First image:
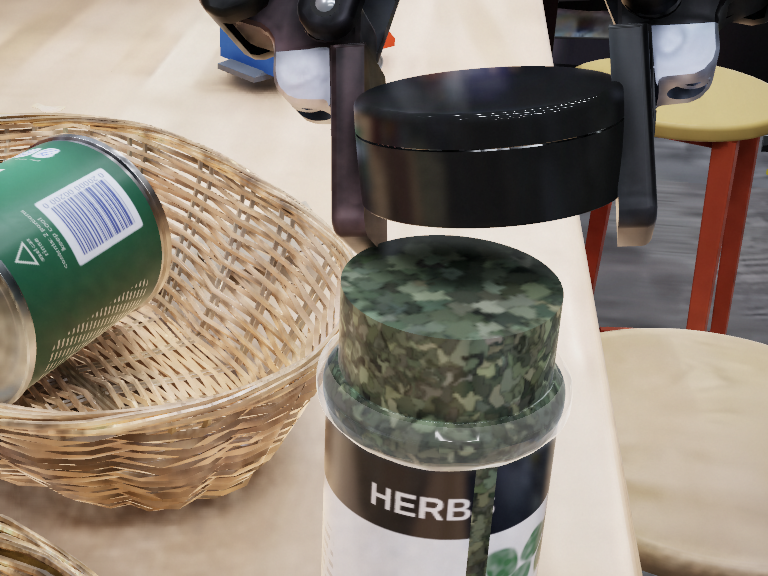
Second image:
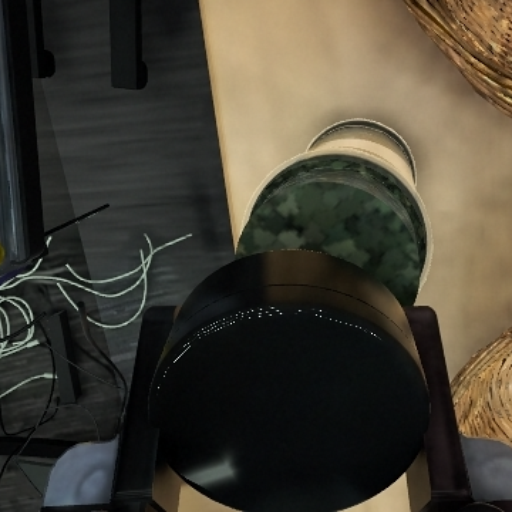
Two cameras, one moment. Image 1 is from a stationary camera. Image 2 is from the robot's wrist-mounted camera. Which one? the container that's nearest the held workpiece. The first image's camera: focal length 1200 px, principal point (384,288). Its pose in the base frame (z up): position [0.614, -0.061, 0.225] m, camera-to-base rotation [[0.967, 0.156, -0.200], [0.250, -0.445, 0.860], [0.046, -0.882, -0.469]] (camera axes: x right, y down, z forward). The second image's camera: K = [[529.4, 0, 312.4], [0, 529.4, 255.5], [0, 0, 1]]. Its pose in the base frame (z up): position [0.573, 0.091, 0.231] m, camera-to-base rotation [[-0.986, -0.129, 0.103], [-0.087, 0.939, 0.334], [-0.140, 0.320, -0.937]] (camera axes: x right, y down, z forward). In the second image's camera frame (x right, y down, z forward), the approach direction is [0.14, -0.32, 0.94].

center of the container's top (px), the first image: (451,283)
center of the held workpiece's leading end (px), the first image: (492,191)
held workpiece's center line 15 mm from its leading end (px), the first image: (488,112)
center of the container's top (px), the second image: (325,274)
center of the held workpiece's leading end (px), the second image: (292,356)
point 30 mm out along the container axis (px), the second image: (304,336)
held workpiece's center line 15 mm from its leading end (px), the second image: (290,407)
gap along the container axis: 13.5 mm
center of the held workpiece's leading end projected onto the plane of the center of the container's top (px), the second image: (302,327)
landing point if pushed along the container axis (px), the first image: (486,254)
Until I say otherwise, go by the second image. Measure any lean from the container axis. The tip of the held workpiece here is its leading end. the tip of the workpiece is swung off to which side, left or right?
left
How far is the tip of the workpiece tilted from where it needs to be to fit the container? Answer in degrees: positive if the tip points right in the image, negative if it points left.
-11°
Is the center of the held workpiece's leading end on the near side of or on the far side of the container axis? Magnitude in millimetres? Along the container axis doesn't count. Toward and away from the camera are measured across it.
far side, 14.4 mm
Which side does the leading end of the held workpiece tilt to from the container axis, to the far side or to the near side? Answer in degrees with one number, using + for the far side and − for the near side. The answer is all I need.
-5
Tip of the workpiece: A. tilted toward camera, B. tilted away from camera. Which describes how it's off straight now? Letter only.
A
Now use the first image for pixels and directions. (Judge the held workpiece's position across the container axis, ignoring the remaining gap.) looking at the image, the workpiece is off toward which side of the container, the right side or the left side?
the right side
